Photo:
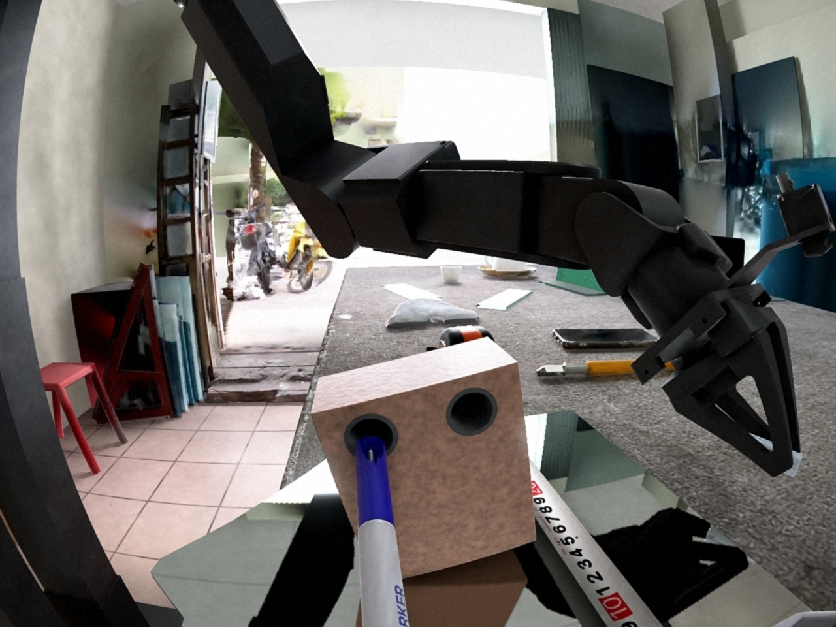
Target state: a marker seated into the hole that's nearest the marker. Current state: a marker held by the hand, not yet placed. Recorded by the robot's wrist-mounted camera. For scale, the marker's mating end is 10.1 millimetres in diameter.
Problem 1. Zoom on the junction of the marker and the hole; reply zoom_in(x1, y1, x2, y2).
zoom_in(310, 360, 470, 520)
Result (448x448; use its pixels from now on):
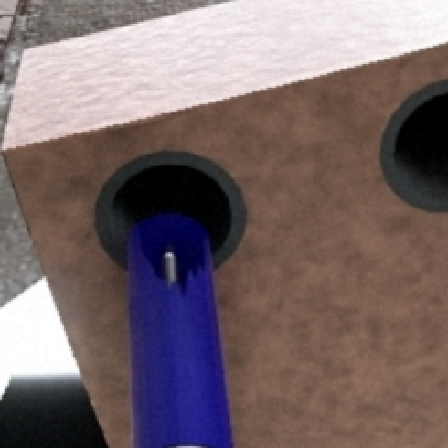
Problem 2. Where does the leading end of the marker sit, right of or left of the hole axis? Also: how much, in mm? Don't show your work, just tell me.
Left, 0.5 mm
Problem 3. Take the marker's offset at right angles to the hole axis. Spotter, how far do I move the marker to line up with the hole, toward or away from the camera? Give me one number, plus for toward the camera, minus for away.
+2.3 mm
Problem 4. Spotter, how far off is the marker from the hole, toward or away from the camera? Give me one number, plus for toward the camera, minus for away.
-2.3 mm
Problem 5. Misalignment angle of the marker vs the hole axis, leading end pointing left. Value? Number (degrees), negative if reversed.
-0.7
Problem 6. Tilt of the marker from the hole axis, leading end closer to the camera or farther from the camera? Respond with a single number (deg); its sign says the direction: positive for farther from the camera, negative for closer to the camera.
-8.4
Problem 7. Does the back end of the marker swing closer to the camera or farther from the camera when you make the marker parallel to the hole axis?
Closer
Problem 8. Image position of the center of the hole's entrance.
(170, 218)
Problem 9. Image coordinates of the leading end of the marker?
(168, 243)
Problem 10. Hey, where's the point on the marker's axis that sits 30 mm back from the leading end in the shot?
(181, 417)
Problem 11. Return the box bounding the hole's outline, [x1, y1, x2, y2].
[108, 164, 232, 270]
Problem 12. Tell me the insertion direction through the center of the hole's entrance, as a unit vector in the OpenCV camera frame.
[-0.14, -0.20, 0.97]
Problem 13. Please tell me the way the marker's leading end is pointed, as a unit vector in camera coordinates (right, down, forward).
[-0.14, -0.34, 0.93]
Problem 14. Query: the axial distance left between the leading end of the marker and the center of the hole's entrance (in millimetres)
2.2 mm
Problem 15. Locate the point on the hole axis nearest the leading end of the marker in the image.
(171, 227)
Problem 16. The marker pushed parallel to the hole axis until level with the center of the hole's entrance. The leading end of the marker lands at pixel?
(167, 234)
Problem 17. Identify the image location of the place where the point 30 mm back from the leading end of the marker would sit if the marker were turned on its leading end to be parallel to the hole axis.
(181, 386)
